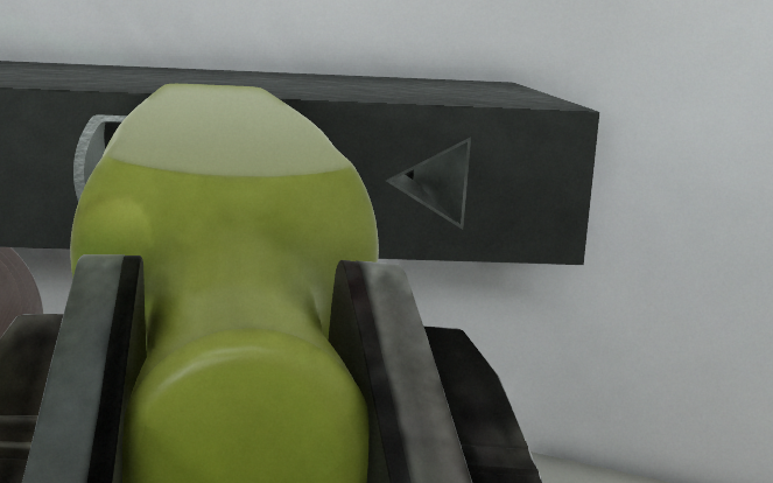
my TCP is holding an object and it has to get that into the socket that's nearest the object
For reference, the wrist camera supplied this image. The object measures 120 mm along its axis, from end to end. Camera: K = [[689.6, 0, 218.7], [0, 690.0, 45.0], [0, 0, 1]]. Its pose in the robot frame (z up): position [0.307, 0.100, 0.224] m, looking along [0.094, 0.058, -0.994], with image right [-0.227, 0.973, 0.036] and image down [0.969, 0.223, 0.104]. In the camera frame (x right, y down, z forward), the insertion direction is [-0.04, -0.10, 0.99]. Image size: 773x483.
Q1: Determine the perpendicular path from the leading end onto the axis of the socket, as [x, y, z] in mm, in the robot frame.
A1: [14.4, -8.4, 0.0]
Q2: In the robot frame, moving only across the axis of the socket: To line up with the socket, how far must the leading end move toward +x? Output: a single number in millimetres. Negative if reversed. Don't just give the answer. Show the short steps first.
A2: Move to the right ≈ -11.4 mm, along [-0.23, 0.97, 0.00]
Move toward the bottom of the picture ≈ 12.2 mm, along [0.97, 0.23, 0.00]
x: -11.4 × -0.23 + 12.2 × 0.97 = 14.5 mm
=> 14.5
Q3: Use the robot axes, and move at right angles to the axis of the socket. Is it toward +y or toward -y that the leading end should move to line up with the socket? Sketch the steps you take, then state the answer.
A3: Move to the right ≈ -11.4 mm, along [-0.23, 0.97, 0.00]
Move toward the bottom of the picture ≈ 12.2 mm, along [0.97, 0.23, 0.00]
y: -11.4 × 0.97 + 12.2 × 0.23 = -8.3 mm
=> -y
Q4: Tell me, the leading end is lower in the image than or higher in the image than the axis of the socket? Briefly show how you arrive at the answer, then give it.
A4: Leading end at (211,128), socket at (167,172)
Gap along the axis ≈ 2.1 mm
Pushed straight in, it lands at (211,126)
Its miss has a component of 46.3 px toward the top of the picture
Scale that way ≈ 3.81 px/mm
Offset = 46.3 / 3.81 = 12.2 mm
=> higher
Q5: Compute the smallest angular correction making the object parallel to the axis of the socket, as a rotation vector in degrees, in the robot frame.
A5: [0, 0, 0]
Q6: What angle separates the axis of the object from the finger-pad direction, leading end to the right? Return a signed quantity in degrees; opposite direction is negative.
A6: -1
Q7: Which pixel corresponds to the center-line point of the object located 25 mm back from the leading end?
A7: (214,154)
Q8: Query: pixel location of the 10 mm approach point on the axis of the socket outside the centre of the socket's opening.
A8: (165,184)
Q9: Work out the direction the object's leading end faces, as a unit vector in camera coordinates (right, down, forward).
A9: [-0.04, -0.11, 0.99]
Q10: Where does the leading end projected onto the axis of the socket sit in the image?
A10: (167,175)
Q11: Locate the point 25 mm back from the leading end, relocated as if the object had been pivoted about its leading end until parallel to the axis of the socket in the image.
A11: (214,153)
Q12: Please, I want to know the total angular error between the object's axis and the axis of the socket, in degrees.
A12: 0
